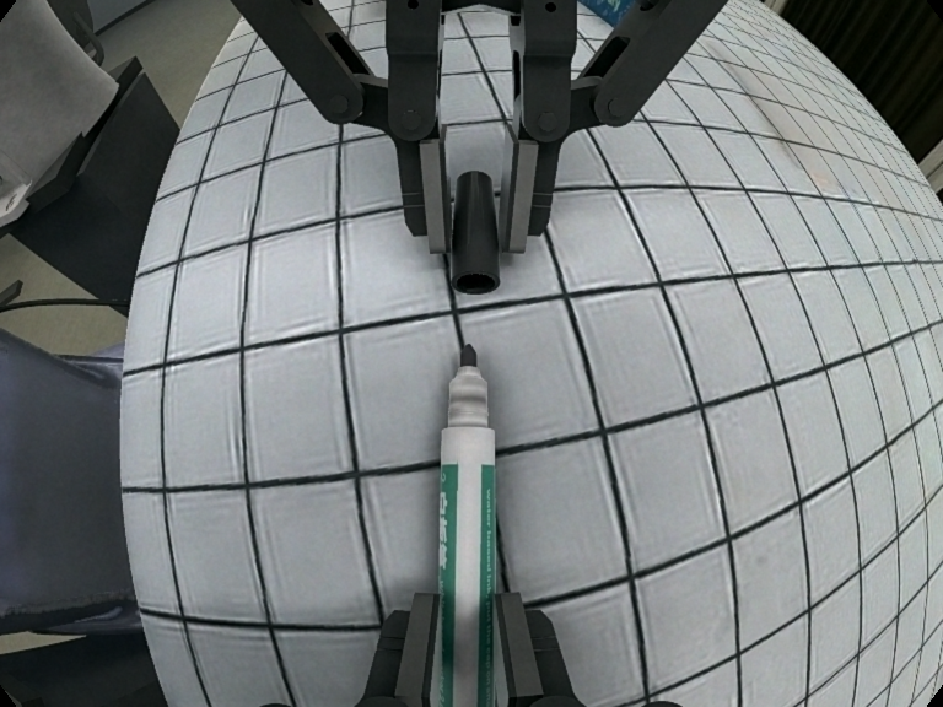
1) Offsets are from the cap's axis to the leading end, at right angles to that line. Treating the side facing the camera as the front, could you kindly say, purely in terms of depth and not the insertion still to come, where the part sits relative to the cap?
Behind it

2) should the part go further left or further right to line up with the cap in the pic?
further right
